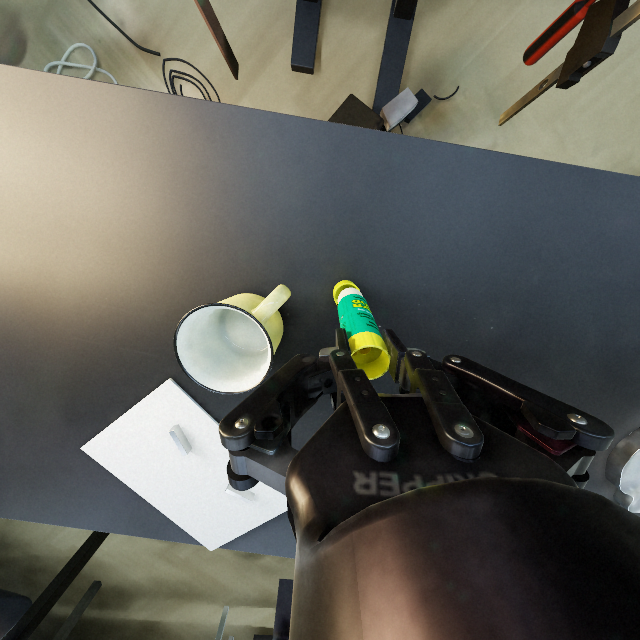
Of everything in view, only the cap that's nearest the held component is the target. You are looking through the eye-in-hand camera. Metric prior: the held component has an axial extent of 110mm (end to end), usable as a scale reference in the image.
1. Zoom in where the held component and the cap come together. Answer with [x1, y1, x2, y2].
[300, 260, 400, 360]
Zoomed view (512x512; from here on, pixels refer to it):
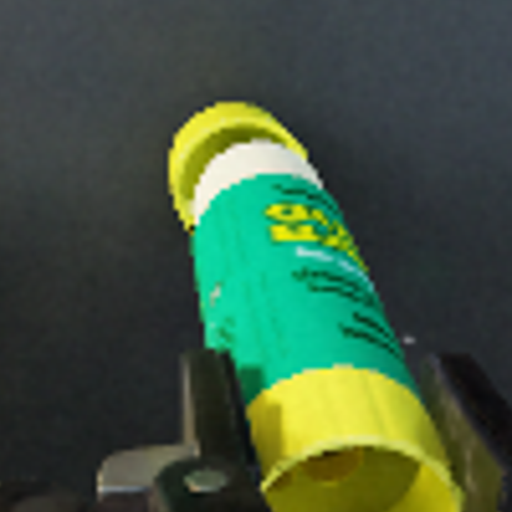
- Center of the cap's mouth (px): (242, 186)
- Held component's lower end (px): (255, 195)
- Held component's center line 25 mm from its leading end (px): (269, 246)
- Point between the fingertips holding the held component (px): (320, 414)
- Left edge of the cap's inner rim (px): (179, 186)
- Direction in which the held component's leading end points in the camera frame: [0.00, -0.48, 0.88]
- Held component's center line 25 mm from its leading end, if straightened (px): (268, 220)
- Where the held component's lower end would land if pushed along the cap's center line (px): (250, 186)
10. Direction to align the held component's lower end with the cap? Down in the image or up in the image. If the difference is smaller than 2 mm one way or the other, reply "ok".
ok
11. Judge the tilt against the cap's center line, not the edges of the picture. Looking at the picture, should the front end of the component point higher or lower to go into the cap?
lower
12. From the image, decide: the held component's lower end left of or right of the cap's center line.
Right
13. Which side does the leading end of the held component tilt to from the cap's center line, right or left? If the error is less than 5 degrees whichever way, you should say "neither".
neither
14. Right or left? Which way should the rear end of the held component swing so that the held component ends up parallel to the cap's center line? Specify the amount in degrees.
1 degree left
